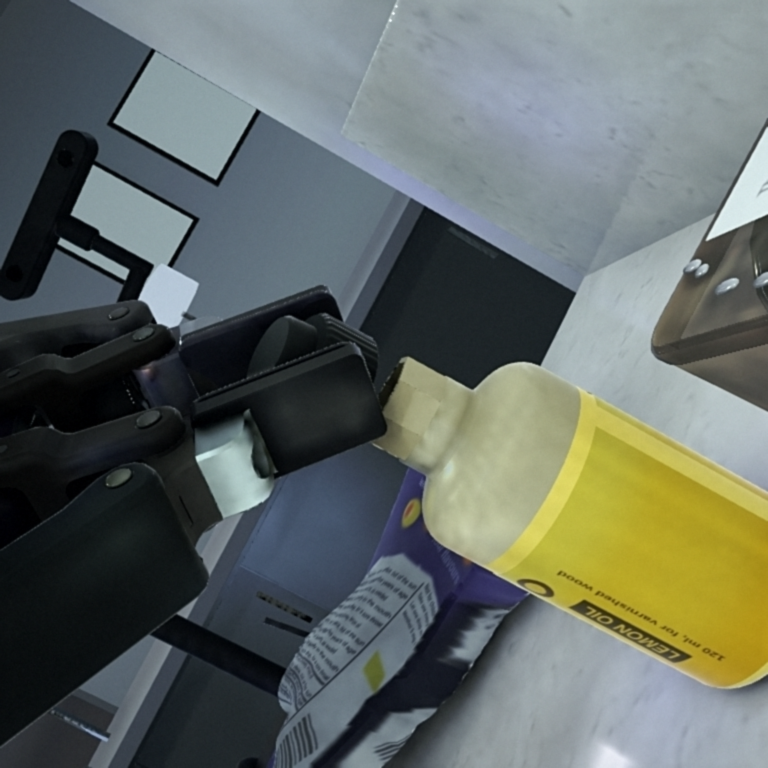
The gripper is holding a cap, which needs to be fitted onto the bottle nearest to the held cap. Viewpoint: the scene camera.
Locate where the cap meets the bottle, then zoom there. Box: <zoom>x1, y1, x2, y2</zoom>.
<zoom>250, 260, 480, 490</zoom>
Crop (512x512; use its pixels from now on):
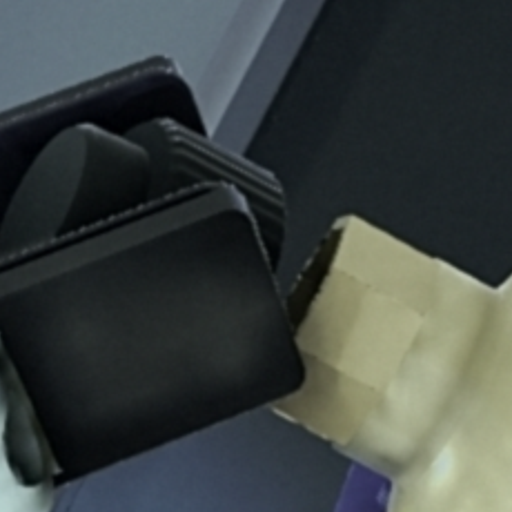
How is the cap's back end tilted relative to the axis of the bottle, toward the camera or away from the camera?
toward
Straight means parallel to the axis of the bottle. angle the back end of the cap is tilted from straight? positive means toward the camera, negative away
+18°
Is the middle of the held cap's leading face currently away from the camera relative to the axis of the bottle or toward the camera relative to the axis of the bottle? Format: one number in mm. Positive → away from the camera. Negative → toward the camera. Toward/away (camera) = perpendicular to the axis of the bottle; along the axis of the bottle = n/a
4.2
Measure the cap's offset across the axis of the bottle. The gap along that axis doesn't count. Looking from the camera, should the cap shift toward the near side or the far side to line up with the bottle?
Near side
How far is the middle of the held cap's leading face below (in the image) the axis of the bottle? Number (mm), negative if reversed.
2.9
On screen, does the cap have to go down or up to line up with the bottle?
Up
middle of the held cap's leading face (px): (210,292)
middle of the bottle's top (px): (296,306)
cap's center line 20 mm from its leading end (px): (43,208)
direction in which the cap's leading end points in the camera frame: [0.81, 0.41, 0.42]
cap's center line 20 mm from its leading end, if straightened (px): (37,198)
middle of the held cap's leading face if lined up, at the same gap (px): (227,268)
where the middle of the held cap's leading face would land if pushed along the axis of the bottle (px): (278,328)
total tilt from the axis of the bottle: 18°
